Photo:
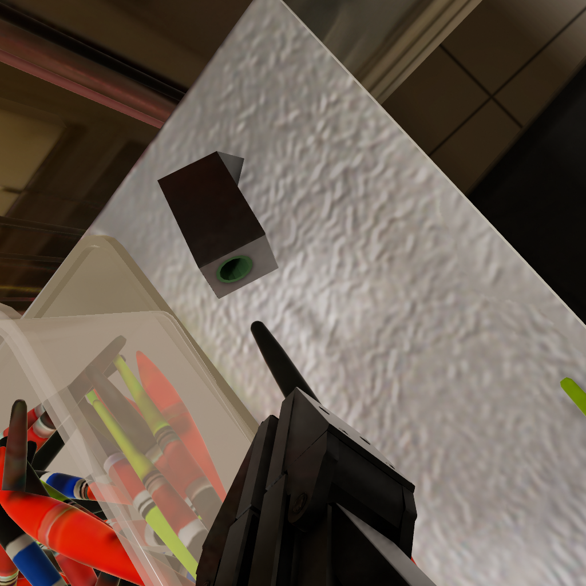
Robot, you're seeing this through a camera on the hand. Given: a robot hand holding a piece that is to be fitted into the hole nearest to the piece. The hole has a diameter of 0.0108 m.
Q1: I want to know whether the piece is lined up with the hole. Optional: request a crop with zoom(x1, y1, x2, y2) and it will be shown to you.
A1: zoom(130, 220, 320, 410)
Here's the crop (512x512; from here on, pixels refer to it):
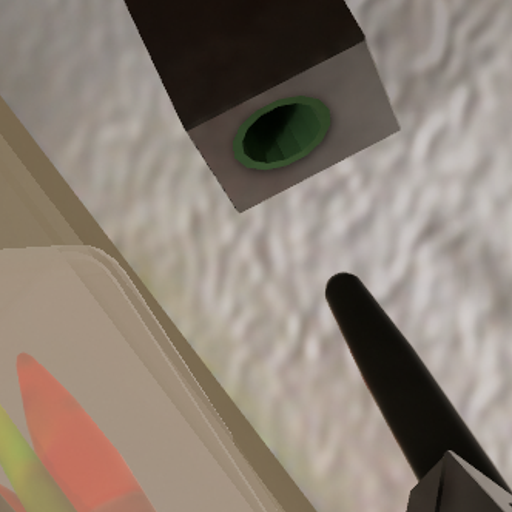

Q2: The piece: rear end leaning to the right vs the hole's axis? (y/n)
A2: Yes

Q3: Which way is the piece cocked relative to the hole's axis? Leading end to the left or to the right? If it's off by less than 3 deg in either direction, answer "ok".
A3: Left

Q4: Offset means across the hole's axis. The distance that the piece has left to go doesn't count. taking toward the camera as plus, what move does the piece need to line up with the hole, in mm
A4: +19.8 mm

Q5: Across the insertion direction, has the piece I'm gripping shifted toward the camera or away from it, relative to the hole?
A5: It has shifted away from the camera.

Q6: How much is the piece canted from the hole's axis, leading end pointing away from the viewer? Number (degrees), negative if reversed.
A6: 0.4

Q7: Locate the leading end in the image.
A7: [337, 280]

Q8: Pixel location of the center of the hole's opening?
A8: [282, 133]

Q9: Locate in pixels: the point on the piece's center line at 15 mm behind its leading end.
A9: [390, 365]

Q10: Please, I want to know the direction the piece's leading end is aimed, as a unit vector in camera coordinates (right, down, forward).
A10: [-0.49, -0.70, 0.52]

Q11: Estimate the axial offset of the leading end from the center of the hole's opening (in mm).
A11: 11.2

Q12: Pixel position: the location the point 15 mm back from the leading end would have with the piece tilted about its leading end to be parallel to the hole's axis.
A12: [383, 370]

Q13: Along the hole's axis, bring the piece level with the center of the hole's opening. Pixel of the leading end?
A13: [305, 218]
